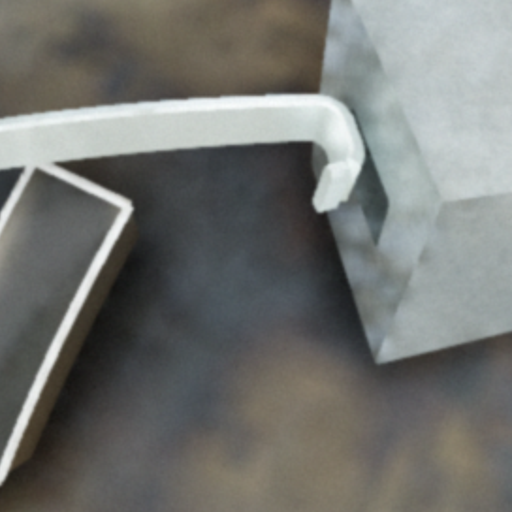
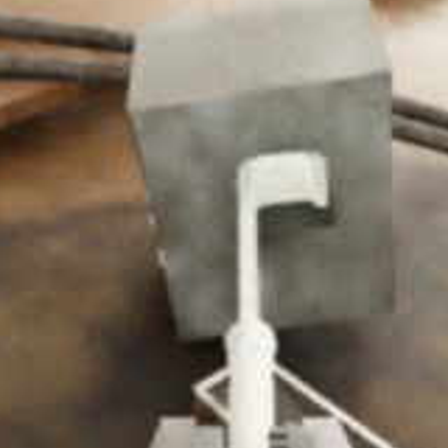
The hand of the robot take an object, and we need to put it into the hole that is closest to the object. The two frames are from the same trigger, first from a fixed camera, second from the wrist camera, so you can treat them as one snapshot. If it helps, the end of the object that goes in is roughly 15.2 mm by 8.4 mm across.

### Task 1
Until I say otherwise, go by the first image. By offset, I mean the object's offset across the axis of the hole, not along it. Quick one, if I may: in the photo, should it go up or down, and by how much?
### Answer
Down, 4.1 mm

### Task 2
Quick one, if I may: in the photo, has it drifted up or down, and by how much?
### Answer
Up, 4.1 mm

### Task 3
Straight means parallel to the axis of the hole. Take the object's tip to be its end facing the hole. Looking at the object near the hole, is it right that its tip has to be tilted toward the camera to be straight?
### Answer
Yes

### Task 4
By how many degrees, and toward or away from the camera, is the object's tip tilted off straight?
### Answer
6.6 degrees, away from the camera.

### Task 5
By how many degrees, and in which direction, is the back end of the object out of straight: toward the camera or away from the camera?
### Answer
6.6°, toward the camera

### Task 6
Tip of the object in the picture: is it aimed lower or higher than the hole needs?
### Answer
lower

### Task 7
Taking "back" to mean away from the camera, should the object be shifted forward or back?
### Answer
back

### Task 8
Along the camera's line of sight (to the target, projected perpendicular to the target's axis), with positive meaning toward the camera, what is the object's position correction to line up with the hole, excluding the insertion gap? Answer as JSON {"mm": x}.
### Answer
{"mm": -5.0}
